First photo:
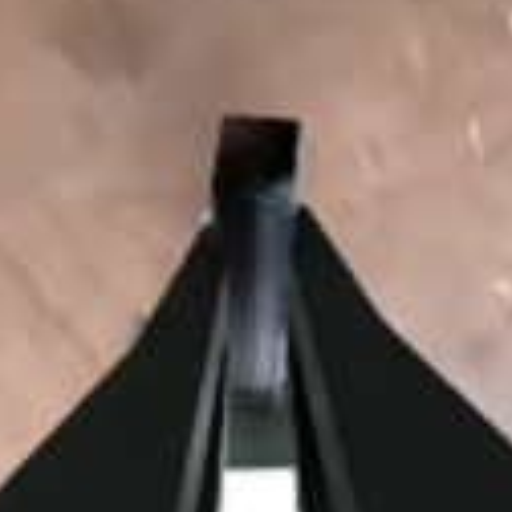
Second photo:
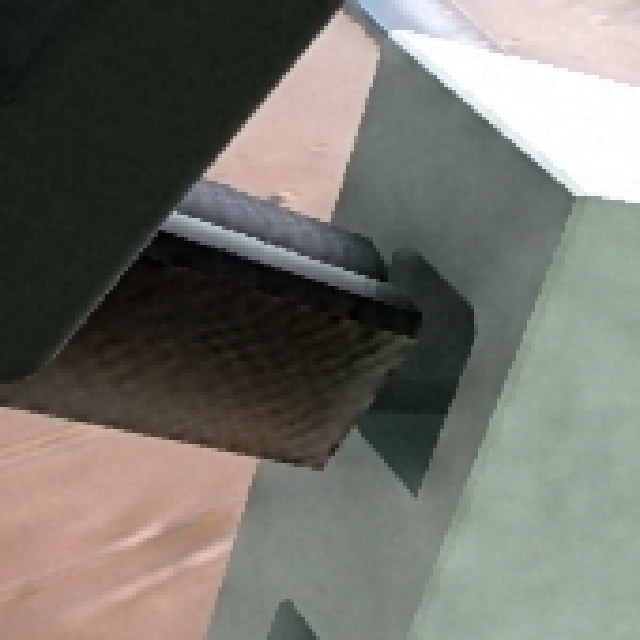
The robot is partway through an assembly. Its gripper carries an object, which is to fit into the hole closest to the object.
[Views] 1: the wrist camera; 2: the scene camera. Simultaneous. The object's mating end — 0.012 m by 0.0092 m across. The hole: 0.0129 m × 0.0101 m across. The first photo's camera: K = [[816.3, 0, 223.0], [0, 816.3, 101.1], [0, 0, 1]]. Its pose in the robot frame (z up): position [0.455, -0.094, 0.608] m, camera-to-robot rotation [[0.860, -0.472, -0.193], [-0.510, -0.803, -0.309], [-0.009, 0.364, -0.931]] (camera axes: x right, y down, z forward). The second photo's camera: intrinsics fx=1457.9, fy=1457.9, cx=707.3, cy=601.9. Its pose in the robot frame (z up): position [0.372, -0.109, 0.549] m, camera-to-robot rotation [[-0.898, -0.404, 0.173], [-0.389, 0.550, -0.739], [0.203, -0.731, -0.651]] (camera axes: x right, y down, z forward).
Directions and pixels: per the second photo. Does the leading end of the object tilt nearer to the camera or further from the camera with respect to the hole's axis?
Further
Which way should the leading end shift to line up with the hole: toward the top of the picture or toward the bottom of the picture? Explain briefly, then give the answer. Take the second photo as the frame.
Leading end at (342, 350), hole at (408, 367)
Gap along the axis ≈ 3.9 mm
Pushed straight in, it lands at (396, 353)
Its miss has a component of 13.1 px toward the top of the picture
Scale that way ≈ 16.26 px/mm
Offset = 13.1 / 16.26 = 0.8 mm
Answer: Down
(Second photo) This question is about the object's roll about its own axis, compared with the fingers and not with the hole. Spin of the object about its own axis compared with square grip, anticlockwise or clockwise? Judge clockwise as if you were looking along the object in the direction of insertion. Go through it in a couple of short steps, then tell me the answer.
Across its leading end, its midline runs from (291, 420) to (395, 276)
Square in the fingers, that would run from (296, 427) to (390, 269)
So it's rolled about 7° clockwise
Answer: Clockwise
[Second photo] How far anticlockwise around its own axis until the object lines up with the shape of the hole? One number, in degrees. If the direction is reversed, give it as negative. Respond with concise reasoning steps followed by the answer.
Across its leading end, its midline runs from (291, 420) to (395, 276)
Matched to the hole, that would run from (297, 429) to (388, 268)
So it's rolled about 8° clockwise
Answer: 8
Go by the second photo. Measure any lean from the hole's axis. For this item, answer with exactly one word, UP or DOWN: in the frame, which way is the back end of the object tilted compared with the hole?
UP
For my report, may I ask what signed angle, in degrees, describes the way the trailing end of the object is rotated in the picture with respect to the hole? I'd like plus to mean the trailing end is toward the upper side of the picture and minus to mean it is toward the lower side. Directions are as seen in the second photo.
+11°
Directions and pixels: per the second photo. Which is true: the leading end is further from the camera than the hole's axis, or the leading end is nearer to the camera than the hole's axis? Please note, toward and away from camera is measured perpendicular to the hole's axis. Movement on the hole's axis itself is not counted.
Further
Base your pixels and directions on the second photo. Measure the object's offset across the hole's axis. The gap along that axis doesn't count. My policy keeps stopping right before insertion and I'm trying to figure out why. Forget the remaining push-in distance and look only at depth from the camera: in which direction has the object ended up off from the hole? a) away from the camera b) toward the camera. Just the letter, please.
a
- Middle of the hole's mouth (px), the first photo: (246, 378)
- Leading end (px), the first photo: (255, 364)
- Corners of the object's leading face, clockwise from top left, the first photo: (232, 328), (286, 333), (280, 402), (223, 396)
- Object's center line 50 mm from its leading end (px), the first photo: (255, 199)
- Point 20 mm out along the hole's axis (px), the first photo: (246, 300)
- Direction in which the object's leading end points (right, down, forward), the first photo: [0.03, 0.64, 0.77]
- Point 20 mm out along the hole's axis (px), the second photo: (84, 351)
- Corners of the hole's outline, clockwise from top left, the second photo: (399, 233), (483, 317), (416, 499), (341, 411)
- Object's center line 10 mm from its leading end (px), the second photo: (200, 306)
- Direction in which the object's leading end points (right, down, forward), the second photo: [0.58, 0.10, 0.81]
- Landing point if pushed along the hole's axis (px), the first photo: (255, 378)
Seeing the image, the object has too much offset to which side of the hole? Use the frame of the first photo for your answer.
The right
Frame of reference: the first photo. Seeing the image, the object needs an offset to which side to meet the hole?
The left
